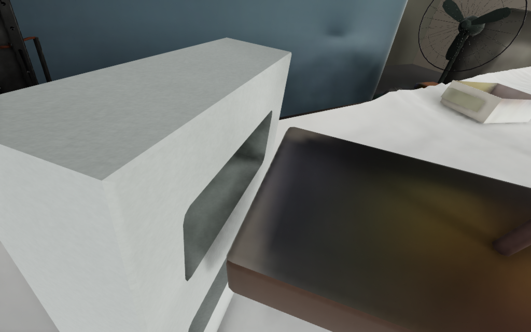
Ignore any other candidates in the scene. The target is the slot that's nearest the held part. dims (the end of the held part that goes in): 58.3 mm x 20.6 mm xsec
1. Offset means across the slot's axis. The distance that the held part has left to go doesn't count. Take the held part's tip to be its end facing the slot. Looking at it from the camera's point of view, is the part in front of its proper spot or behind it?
behind

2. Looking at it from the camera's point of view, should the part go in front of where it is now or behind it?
front

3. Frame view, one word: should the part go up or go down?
up

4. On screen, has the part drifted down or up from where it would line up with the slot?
Down

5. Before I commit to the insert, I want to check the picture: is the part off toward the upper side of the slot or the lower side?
It's off toward the lower side in the picture.
